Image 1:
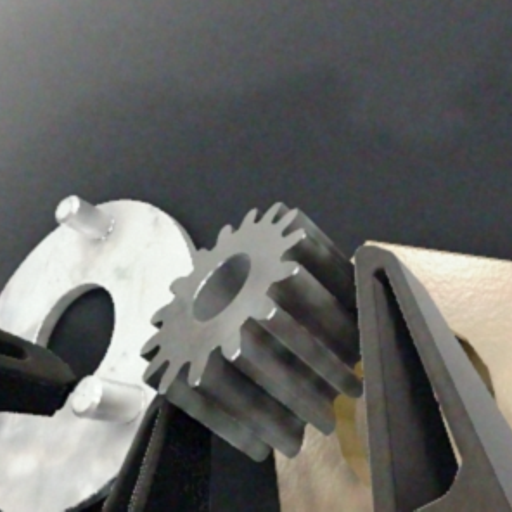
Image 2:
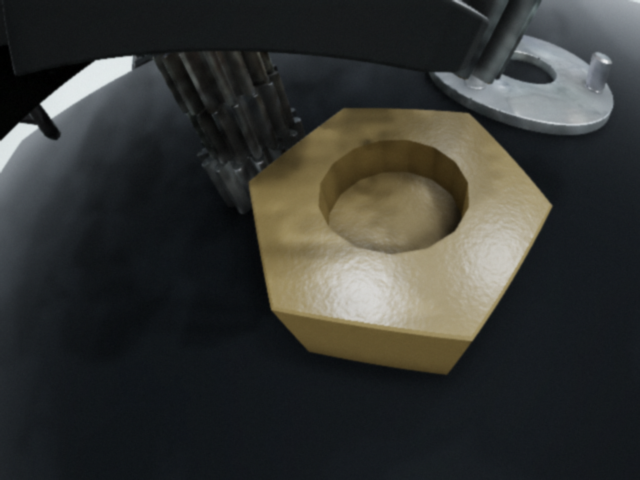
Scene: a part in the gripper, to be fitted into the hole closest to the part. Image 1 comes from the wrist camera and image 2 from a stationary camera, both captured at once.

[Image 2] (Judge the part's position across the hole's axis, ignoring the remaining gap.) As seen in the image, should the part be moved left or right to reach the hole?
Left
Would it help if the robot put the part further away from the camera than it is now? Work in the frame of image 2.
No
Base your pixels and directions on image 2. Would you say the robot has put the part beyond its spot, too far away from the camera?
Yes
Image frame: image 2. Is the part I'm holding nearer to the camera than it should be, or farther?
It's farther than it should be.
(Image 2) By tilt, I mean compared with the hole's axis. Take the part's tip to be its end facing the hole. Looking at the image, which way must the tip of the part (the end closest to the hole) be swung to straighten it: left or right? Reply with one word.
right
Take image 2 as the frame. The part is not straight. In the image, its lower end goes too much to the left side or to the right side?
left
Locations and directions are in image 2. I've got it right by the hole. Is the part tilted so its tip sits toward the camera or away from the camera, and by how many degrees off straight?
Tip toward the camera, 7.1°
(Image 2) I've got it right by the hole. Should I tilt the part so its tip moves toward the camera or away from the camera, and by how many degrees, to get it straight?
Tip away from the camera, 7.1°
